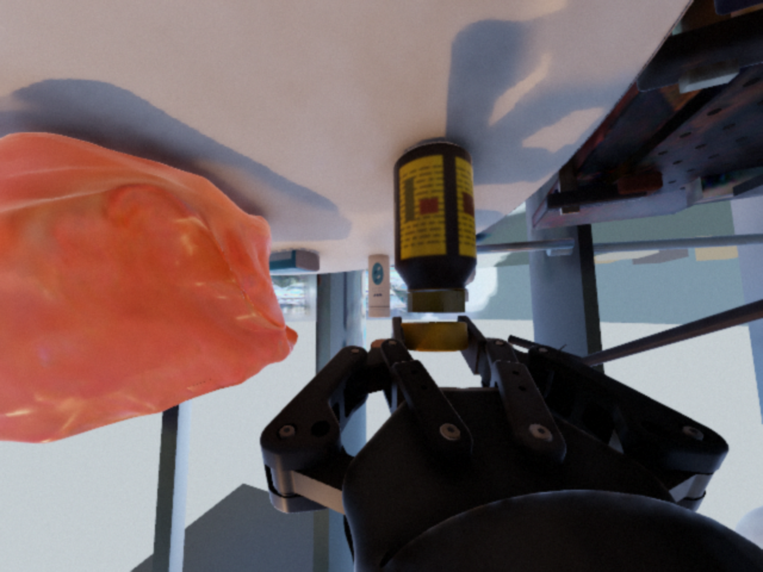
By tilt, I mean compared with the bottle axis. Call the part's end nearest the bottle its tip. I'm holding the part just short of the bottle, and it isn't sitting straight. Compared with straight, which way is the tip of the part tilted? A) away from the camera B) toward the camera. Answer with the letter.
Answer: A
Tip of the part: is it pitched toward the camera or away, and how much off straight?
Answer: Away, 3°
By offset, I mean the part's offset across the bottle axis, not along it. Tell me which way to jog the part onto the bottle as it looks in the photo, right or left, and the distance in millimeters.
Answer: Right, 2 millimeters
